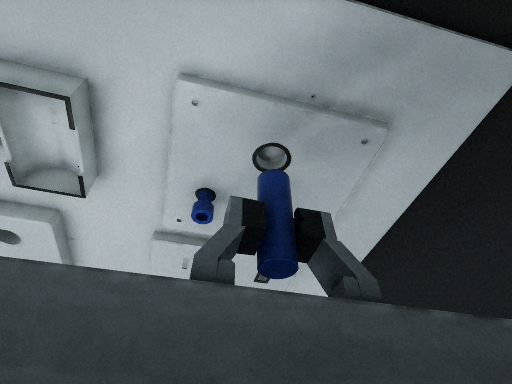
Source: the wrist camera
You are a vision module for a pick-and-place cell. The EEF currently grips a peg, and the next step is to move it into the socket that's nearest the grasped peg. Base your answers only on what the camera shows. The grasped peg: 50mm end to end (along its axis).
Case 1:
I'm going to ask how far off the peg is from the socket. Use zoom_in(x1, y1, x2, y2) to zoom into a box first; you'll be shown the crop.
zoom_in(150, 80, 360, 290)
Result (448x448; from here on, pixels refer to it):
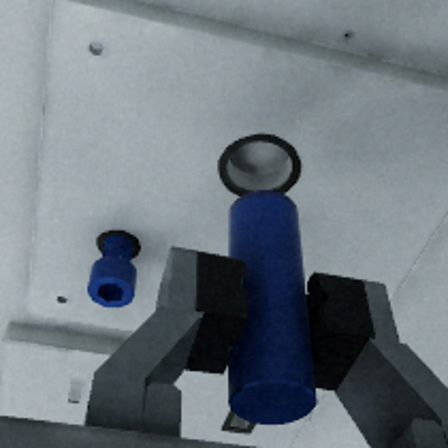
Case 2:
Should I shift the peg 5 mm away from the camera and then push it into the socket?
Not yet. Tilt the peg's tail end 3° towards the camera, pivoting on its leading end. Then make that move, and push it straight in.
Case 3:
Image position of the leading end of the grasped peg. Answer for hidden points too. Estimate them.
(263, 214)
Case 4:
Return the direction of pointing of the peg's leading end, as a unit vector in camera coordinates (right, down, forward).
[0.00, -0.73, 0.68]
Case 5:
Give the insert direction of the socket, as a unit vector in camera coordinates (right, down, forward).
[0.01, -0.70, 0.72]
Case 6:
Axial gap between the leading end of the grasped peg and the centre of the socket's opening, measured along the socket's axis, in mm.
23 mm
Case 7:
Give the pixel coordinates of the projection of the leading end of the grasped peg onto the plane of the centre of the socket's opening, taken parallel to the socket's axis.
(260, 153)
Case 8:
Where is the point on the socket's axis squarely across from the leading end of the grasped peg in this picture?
(262, 229)
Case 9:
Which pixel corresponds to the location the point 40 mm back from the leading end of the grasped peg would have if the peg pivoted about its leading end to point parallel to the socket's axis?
(269, 354)
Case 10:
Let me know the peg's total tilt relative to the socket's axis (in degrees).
3°
